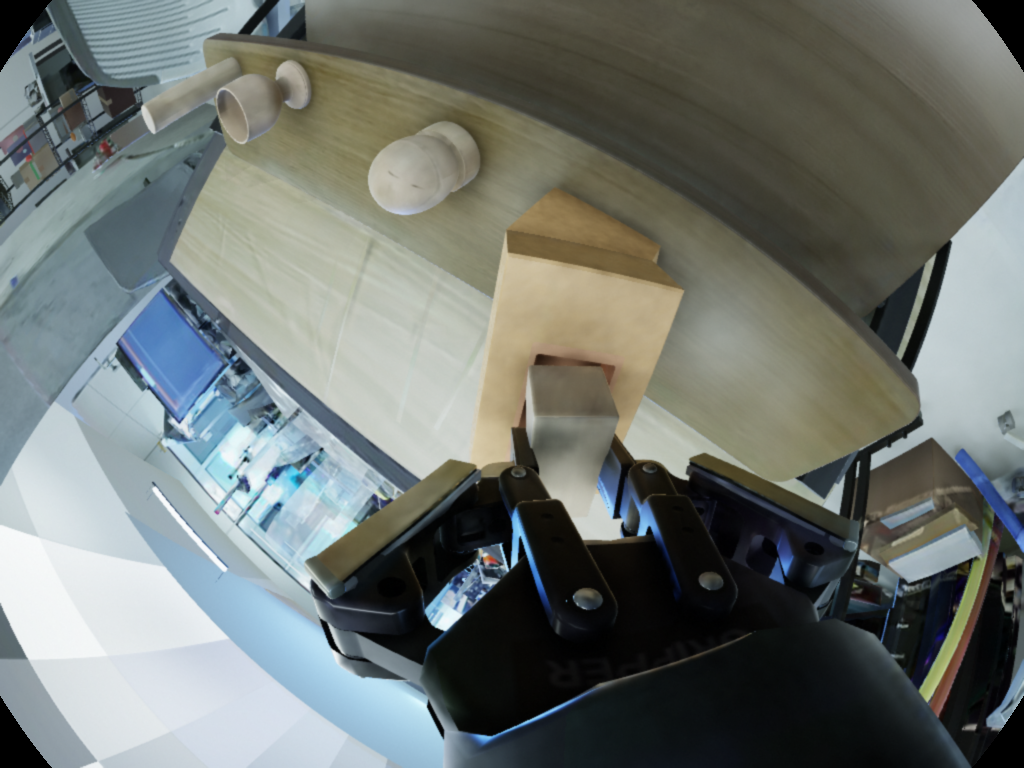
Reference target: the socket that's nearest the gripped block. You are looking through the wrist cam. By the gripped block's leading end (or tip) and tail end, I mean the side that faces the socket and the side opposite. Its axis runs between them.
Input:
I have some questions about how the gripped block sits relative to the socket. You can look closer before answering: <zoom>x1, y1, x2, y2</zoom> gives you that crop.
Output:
<zoom>400, 280, 670, 550</zoom>
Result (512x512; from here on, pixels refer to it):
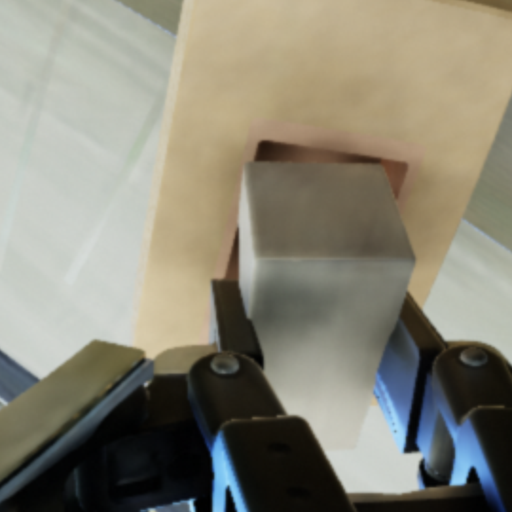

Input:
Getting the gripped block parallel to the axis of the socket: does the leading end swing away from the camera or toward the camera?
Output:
away

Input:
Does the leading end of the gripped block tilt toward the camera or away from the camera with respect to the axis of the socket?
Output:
toward

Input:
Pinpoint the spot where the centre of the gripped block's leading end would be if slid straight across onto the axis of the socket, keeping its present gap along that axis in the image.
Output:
(302, 287)

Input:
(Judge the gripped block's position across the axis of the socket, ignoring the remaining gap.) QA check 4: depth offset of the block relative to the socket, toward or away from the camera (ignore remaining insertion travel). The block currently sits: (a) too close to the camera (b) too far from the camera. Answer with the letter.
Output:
a

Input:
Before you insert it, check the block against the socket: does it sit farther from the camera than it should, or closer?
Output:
Closer

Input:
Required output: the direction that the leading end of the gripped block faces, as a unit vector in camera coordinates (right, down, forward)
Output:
[-0.05, -0.62, 0.78]

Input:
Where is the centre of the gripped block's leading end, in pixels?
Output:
(296, 271)

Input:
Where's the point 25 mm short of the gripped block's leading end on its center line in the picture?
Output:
(311, 355)

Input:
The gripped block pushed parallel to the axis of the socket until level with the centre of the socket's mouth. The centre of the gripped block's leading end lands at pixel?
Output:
(293, 254)

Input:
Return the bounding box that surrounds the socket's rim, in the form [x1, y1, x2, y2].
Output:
[203, 138, 410, 372]

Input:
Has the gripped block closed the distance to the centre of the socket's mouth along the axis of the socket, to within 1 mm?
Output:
no

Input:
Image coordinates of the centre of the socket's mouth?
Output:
(299, 270)

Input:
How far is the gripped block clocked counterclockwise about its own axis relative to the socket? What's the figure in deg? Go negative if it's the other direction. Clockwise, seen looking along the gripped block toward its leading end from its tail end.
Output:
7.5

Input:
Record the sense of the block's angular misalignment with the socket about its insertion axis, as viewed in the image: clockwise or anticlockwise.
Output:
anticlockwise

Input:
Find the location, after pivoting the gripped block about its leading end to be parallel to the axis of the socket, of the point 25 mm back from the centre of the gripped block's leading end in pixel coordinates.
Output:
(309, 348)

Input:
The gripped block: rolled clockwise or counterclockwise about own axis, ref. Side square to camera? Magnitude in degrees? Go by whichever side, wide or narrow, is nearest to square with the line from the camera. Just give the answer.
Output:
clockwise, 14.6°

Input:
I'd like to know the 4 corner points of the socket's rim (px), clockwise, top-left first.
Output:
(259, 138), (410, 162), (330, 372), (203, 360)

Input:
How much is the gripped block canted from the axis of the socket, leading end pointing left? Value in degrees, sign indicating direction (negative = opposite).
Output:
0.2

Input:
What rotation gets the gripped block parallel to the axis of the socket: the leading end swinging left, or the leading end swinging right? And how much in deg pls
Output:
right, 0.2°
